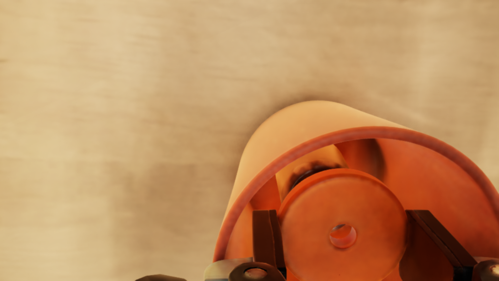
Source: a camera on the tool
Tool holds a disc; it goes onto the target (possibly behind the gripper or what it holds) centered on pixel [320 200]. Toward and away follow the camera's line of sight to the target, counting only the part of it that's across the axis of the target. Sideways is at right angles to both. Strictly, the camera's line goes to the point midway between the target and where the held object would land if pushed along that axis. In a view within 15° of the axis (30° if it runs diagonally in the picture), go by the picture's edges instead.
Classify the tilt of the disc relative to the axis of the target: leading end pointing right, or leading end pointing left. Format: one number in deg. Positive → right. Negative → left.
-1

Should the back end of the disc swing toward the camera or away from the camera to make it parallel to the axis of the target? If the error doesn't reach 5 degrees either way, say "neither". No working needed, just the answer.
neither

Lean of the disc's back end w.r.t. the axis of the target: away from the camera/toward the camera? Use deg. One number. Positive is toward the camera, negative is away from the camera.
1

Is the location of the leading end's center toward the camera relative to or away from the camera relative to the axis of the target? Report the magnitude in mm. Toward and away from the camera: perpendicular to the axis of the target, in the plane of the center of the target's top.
2 mm toward

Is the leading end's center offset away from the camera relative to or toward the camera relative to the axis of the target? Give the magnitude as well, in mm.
2 mm toward

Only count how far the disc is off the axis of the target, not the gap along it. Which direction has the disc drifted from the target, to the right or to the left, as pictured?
It has drifted to the right.

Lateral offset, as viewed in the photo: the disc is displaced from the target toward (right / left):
Right
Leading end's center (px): [338, 226]
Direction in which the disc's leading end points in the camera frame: [-0.04, -0.25, 0.97]
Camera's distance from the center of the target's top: 19.9 cm
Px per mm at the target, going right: 2.9
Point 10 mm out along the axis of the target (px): [325, 212]
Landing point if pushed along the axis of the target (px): [324, 192]
